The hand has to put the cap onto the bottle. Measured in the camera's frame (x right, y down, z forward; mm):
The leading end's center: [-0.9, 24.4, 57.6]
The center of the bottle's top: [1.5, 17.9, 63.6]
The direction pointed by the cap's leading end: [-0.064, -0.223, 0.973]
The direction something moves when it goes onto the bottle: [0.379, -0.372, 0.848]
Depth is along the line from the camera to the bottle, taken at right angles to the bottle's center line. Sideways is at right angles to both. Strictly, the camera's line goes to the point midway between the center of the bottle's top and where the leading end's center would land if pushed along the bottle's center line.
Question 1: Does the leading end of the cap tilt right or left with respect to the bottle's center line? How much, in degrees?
Left, 19.3°
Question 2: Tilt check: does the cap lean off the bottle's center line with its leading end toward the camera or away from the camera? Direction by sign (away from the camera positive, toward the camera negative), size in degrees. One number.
20.7
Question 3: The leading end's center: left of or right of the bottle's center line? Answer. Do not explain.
Right
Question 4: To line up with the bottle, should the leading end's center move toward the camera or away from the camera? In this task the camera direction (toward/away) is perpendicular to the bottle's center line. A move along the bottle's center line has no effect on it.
Toward
